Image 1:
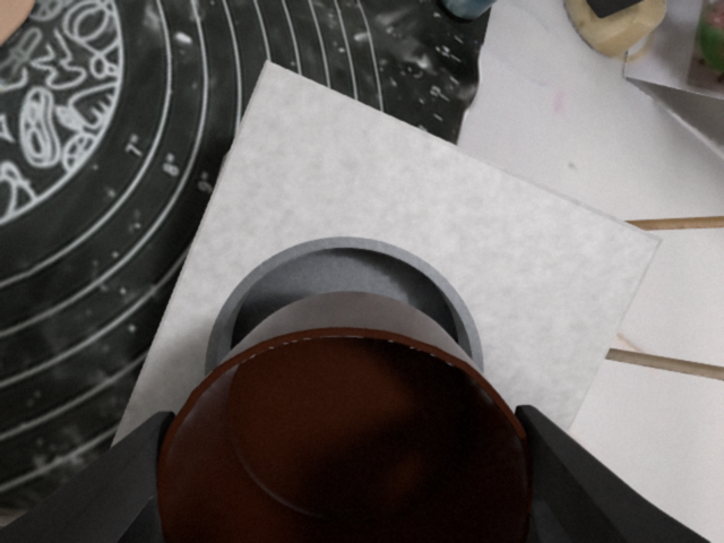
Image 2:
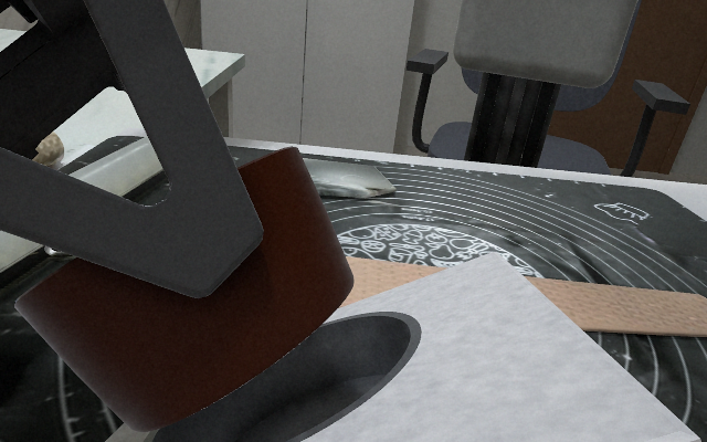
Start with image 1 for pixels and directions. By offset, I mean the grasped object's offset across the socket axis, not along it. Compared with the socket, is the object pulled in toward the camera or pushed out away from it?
Pushed out

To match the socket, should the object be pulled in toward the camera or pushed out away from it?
Pulled in

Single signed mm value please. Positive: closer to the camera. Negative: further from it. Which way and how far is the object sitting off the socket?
-4.2

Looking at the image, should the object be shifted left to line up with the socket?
Yes

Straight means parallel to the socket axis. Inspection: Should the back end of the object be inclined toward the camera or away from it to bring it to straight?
The back end should be inclined 9° toward the camera.
